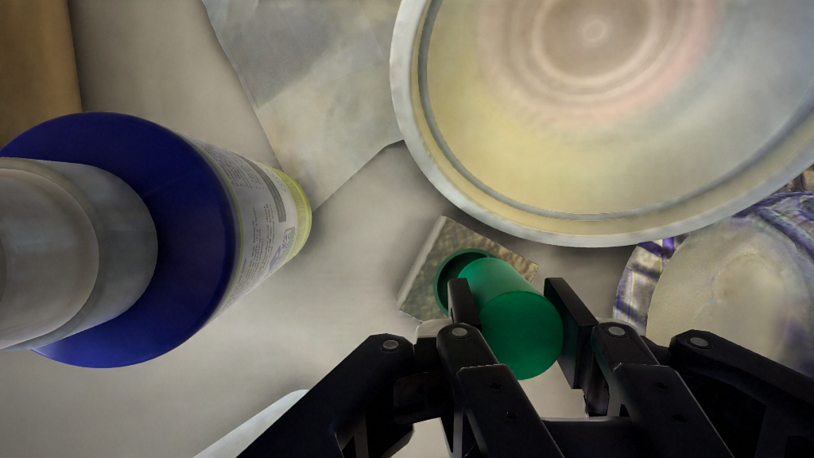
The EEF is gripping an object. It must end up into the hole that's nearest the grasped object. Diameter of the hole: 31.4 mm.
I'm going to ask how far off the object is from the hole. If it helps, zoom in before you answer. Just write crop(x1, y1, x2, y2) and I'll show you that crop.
crop(410, 200, 590, 380)
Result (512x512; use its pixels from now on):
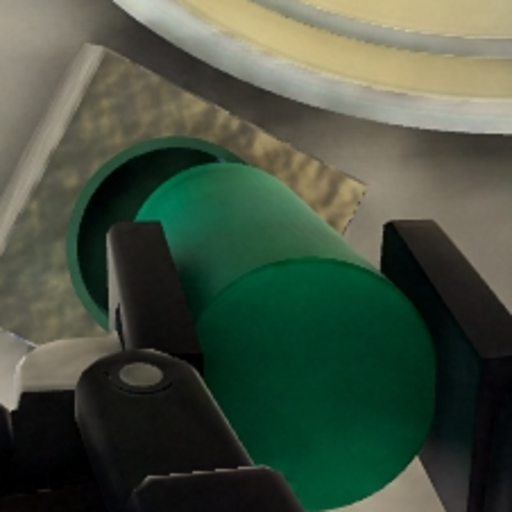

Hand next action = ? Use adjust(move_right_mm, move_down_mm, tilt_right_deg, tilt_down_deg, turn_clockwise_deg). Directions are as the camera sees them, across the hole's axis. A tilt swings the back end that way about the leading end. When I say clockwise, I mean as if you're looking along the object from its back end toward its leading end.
adjust(-6.1, -0.6, 6, -3, 0)

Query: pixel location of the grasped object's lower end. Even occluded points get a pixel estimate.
(221, 254)

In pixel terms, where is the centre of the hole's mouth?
(174, 245)

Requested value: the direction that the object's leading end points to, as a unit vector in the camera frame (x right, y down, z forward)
[0.01, -0.12, 0.99]

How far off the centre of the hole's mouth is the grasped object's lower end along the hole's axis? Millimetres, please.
5.3 mm

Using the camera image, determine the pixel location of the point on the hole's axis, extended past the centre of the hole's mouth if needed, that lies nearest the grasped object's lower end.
(182, 251)

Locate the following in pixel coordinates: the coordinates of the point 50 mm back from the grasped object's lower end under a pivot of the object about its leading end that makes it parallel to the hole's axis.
(333, 335)

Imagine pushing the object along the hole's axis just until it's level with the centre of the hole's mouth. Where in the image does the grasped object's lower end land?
(212, 248)
